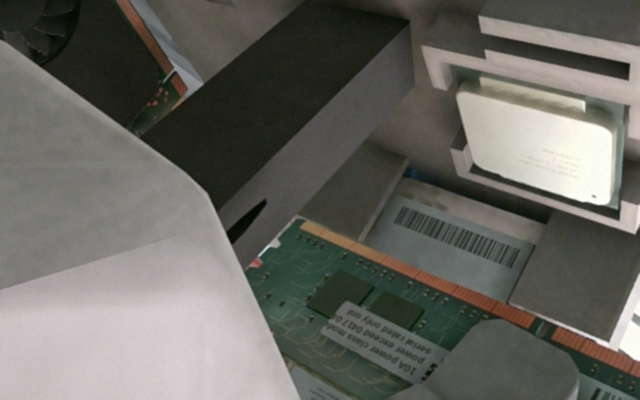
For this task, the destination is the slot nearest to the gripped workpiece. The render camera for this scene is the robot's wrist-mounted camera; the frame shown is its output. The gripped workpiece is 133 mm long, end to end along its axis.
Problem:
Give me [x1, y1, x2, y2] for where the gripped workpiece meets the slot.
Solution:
[110, 10, 500, 400]
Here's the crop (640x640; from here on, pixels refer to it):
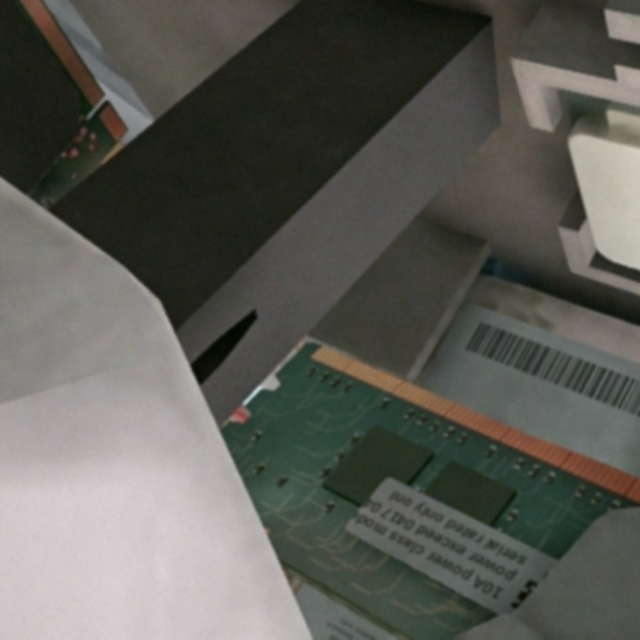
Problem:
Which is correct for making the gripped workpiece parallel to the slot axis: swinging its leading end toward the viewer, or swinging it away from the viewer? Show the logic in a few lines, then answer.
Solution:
Leading end at [238, 414]
30 mm back along its center line: [414, 503]
If it were straight, that would be at [422, 503]
The difference has a component of 6.8 px toward the viewer
At about 3.32 px/mm, that's 6.8 / 3.32 = 2.0 mm
Its back end leans asin(2.0 / 30) = 4° that way, so its leading end points away from the viewer
Answer: toward
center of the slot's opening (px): [185, 385]
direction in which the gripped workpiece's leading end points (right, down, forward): [-0.76, -0.30, 0.57]
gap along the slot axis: 10.3 mm
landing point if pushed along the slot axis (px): [184, 388]
